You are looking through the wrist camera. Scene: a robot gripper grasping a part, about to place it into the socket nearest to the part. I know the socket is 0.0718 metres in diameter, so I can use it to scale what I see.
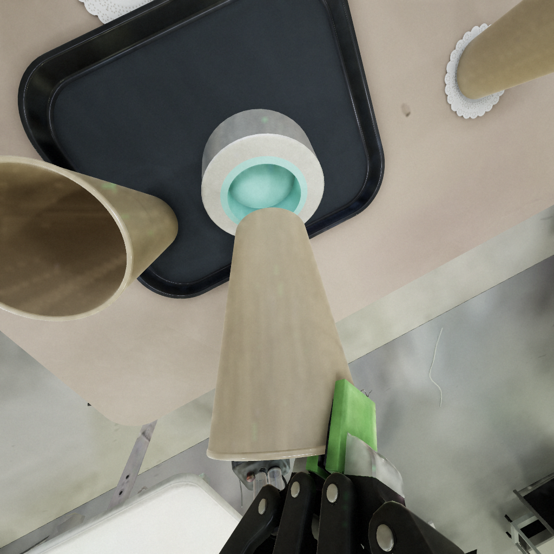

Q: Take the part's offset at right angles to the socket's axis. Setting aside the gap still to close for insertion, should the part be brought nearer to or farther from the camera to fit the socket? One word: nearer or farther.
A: nearer
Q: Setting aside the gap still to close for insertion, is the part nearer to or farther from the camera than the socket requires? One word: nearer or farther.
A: farther
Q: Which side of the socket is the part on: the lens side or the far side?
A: the far side
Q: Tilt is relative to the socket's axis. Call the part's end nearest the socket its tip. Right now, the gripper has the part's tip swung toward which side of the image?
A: Right
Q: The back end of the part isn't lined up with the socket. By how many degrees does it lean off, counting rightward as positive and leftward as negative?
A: -5°
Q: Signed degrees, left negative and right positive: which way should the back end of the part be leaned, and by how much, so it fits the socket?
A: +5°
